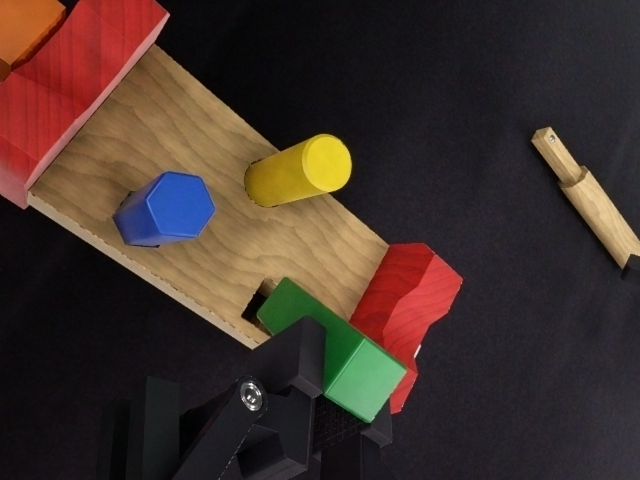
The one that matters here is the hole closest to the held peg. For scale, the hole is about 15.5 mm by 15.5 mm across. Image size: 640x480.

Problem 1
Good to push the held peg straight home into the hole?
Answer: No. Swing the held peg's rear end 13.8° up in the image and 4.3° away from the camera, pivoting on its leading end. Move the held peg 1.2 mm down in the image and 2.1 mm away from the camera. Then slide it straight in.
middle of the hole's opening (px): [271, 308]
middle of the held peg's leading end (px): [287, 307]
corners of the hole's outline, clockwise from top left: [265, 276], [299, 301], [276, 340], [240, 316]
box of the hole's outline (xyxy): [240, 276, 299, 340]
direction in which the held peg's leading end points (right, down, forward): [-0.38, -0.18, 0.91]
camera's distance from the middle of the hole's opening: 17.6 cm
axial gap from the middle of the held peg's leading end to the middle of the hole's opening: 15.9 mm
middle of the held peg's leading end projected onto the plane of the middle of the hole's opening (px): [266, 303]
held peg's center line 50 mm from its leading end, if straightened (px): [385, 323]
